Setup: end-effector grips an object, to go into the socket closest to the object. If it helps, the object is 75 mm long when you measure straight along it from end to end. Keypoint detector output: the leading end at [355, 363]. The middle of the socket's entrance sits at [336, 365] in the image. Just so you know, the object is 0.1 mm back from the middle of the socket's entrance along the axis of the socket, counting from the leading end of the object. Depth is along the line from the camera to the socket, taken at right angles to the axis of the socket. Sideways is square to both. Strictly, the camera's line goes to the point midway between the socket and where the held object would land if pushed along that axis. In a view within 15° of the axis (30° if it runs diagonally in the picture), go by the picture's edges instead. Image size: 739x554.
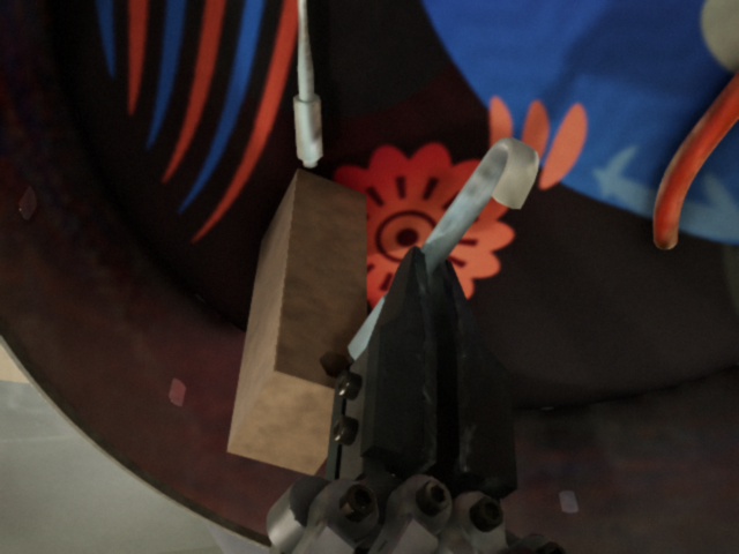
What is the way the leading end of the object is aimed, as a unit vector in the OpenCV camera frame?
[-0.46, 0.68, 0.57]

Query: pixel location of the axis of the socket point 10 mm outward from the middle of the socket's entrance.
[353, 340]

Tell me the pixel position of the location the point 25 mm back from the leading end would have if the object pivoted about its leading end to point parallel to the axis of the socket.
[399, 297]

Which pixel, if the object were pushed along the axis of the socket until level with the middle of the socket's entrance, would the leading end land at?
[355, 363]

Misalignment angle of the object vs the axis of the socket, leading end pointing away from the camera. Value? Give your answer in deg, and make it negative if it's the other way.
-1

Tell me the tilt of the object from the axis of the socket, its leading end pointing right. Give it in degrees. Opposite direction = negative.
-1

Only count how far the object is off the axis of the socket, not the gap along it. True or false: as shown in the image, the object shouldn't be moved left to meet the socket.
False

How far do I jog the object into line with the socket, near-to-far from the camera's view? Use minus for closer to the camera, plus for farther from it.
-4.7 mm

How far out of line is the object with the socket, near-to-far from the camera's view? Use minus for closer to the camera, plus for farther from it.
+4.7 mm

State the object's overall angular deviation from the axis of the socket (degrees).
2

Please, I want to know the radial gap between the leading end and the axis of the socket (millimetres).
6.0
